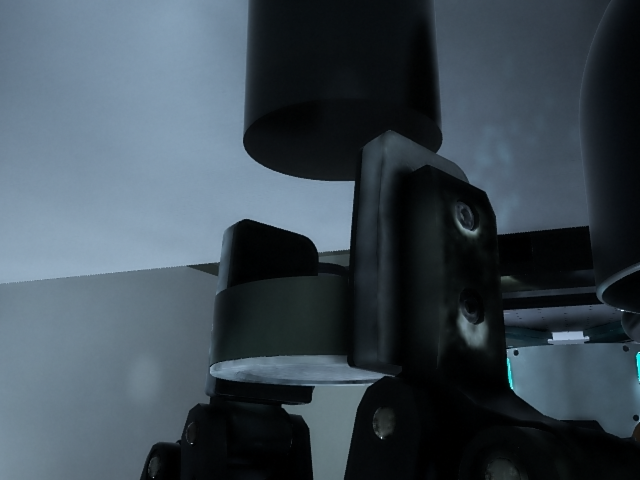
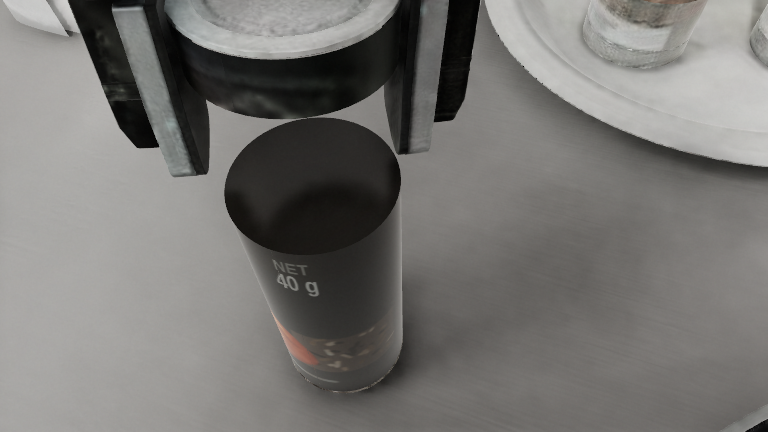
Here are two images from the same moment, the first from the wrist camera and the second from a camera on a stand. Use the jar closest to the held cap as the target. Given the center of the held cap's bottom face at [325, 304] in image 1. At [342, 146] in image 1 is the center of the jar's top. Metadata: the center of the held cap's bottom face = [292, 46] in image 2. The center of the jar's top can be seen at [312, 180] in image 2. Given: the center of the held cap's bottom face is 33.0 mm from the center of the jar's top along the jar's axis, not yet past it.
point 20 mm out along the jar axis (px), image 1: [343, 241]
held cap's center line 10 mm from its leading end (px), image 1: [325, 360]
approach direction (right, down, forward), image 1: [0.00, -0.97, 0.25]
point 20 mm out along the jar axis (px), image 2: [299, 116]
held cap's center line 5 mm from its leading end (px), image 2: [289, 22]
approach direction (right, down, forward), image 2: [0.03, 0.58, 0.81]
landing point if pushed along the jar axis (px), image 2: [315, 162]
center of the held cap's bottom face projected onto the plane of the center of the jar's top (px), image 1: [325, 138]

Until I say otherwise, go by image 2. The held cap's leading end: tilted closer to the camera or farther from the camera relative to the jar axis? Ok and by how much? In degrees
closer, 3 degrees

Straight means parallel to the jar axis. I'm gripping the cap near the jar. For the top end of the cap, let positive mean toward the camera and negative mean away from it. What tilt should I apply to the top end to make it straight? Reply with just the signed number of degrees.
3

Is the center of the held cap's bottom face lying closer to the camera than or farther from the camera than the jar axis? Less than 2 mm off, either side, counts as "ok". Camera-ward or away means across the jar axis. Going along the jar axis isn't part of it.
farther

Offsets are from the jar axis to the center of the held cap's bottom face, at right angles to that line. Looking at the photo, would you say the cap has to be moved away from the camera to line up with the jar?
No

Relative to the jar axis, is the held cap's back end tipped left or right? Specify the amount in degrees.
right, 3 degrees

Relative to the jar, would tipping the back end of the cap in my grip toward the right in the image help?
No
